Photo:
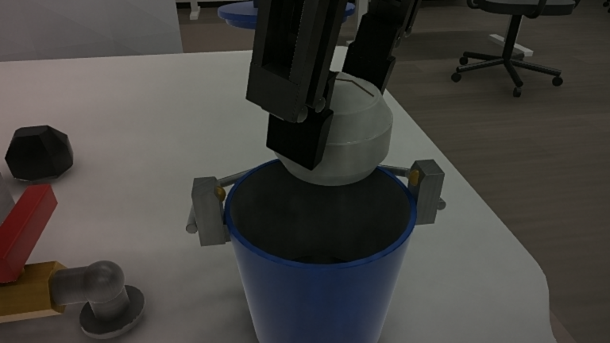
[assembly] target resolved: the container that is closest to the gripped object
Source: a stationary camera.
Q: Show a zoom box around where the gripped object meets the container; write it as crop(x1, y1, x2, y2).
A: crop(170, 13, 500, 343)
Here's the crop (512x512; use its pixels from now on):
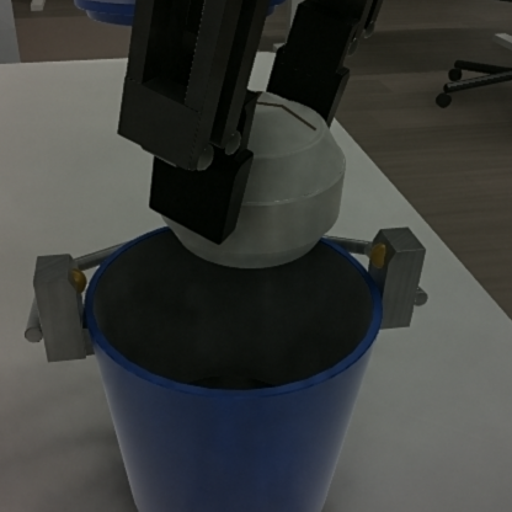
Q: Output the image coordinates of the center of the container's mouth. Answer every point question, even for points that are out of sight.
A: (232, 289)
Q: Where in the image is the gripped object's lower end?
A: (247, 227)
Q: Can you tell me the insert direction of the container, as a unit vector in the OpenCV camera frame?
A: [0.00, 0.84, 0.54]
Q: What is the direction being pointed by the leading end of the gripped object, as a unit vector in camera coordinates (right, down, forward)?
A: [0.00, 0.81, 0.58]
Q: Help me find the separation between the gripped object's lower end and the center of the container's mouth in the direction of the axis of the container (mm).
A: 1.4
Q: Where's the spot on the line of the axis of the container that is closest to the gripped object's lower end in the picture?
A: (232, 284)
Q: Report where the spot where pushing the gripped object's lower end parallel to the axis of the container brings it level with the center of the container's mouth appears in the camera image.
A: (247, 231)
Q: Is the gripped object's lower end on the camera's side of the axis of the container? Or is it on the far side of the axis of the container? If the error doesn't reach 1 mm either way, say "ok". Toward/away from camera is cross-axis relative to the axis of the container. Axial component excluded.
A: Far side
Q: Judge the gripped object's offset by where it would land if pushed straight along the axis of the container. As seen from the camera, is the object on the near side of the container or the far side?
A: far
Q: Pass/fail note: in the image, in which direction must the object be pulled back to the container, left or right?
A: Left
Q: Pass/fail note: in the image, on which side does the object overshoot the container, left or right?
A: Right
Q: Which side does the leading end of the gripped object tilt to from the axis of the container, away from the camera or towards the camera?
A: Away
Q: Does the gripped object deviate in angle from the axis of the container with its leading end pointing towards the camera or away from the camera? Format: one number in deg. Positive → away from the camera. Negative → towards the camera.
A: 3
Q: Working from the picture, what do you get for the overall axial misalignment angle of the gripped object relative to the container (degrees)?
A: 3
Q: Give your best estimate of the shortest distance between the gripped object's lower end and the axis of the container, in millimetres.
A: 25.5
